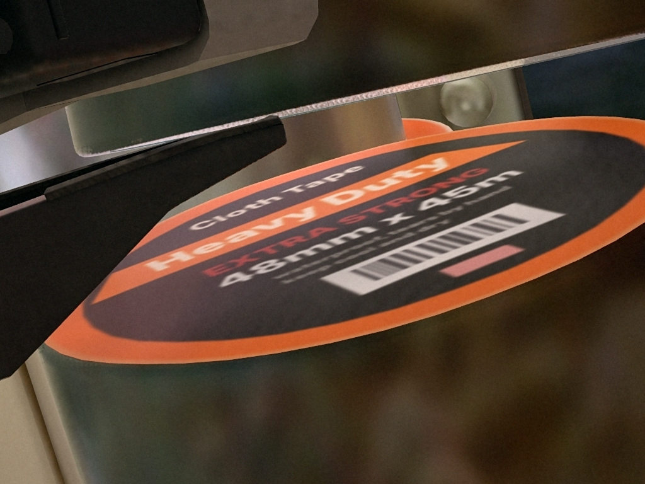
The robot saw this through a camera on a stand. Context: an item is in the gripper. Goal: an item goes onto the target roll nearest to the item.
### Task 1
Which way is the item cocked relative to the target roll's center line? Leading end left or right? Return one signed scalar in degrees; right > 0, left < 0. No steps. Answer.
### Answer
-3
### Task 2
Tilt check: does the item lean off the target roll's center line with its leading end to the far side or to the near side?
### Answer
Near side
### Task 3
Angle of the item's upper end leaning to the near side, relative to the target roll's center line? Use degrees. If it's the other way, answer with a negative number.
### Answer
-11
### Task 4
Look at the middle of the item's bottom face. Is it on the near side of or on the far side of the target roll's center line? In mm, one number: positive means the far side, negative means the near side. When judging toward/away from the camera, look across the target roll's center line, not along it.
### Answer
1.9
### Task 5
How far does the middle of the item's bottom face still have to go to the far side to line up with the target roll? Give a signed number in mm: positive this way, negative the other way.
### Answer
-1.9
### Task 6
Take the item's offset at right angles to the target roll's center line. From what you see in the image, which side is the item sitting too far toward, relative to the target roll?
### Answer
The right
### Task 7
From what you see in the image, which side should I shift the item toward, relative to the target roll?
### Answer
The left
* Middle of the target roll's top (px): [362, 223]
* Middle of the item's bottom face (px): [417, 86]
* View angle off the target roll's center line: 75°
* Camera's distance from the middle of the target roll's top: 29.5 cm
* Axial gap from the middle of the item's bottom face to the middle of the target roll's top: 21.5 mm
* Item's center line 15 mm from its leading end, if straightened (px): [396, 5]
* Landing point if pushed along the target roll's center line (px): [446, 198]
